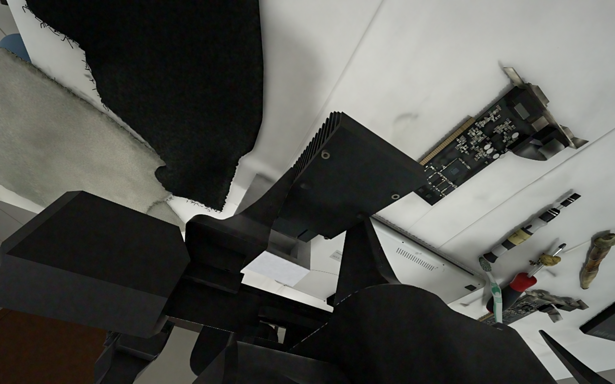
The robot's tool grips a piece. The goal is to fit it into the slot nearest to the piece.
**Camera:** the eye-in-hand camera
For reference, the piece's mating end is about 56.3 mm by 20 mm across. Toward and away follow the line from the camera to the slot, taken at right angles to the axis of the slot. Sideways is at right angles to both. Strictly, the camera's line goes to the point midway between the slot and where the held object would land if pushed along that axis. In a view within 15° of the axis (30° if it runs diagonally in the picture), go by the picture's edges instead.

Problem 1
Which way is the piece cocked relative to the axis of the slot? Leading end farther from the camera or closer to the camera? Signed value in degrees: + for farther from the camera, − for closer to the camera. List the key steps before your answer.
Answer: If it were straight, the piece would be seen about 50° from end-on
It's seen about 33° from end-on
Its tail end leans 50 - 33 = 17° closer to the camera, so its leading end points farther from the camera
=> +17
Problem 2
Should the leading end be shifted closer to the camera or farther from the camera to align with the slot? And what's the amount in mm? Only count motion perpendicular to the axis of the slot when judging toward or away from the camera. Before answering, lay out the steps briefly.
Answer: Leading end at (285, 224), slot at (273, 238)
Gap along the axis ≈ 10.9 mm
Pushed straight in, it lands at (280, 230)
Its miss has a component of 10.8 px farther from the camera
Scale that way ≈ 0.68 px/mm
Offset = 10.8 / 0.68 = 15.9 mm
=> Closer, 15.9 mm
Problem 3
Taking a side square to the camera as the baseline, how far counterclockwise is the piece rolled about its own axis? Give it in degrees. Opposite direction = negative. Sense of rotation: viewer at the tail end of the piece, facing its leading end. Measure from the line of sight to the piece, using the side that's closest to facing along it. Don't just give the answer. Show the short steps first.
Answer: Across its leading end, its midline runs from (261, 214) to (308, 234)
Square to the camera, that would run from (267, 205) to (303, 243)
So it's rolled about 26° counterclockwise
=> +26
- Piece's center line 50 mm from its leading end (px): (308, 202)
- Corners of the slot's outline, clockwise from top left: (250, 219), (298, 242), (297, 259), (243, 235)
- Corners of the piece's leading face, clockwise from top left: (264, 206), (309, 226), (306, 242), (257, 222)
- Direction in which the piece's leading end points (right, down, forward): [-0.48, 0.51, 0.71]
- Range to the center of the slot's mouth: 20.7 cm
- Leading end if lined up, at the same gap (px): (278, 232)
